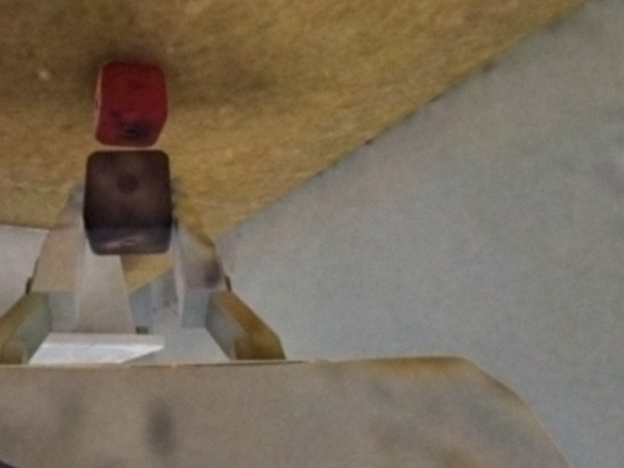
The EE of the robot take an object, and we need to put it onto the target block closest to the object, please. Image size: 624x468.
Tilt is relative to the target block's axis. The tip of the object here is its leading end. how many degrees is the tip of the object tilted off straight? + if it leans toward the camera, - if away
-3°
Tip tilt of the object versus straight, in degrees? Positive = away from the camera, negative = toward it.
+3°
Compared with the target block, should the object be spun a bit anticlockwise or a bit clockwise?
clockwise
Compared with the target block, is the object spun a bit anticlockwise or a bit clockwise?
anticlockwise
